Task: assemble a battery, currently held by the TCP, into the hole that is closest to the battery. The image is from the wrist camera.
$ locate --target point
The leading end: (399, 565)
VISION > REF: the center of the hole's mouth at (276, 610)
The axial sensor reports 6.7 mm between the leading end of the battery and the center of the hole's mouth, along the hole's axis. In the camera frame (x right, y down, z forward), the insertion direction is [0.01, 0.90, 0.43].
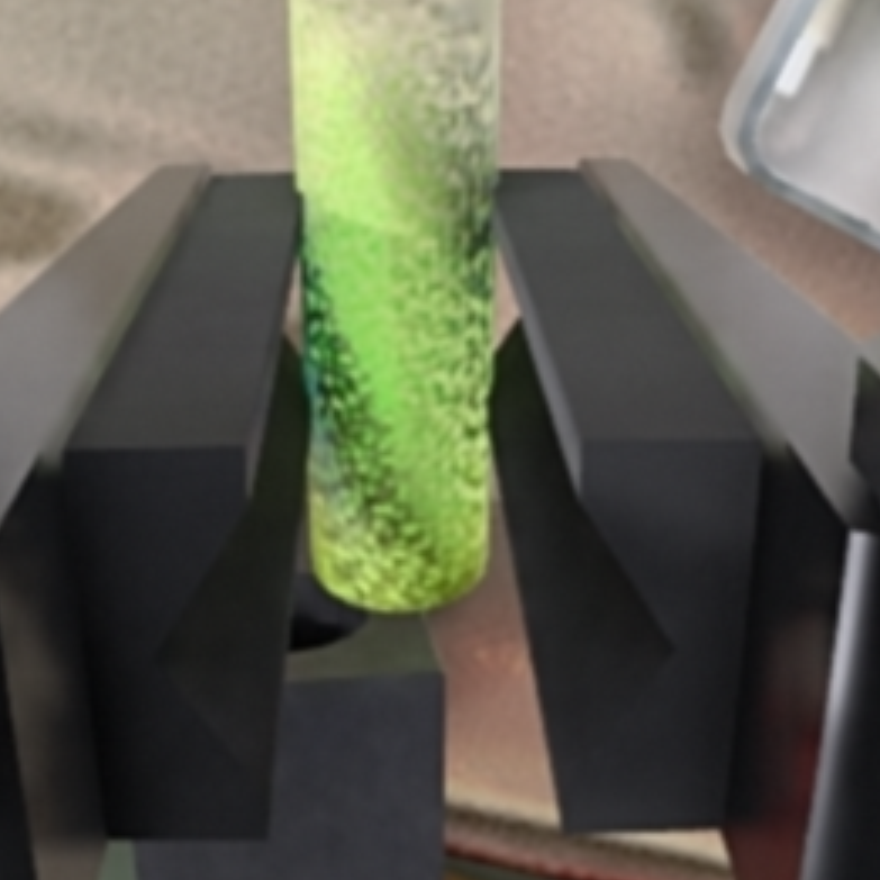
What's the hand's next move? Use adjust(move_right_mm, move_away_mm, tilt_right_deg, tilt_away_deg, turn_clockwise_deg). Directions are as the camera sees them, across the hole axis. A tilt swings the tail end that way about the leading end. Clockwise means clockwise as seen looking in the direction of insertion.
adjust(-10.9, 5.7, 1, 10, 0)

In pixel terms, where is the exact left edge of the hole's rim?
(182, 612)

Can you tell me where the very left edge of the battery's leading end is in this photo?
(312, 568)

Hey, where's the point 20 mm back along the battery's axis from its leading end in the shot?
(398, 353)

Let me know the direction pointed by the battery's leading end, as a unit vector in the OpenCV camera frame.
[0.02, 0.81, 0.58]

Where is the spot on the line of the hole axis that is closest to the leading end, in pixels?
(273, 542)
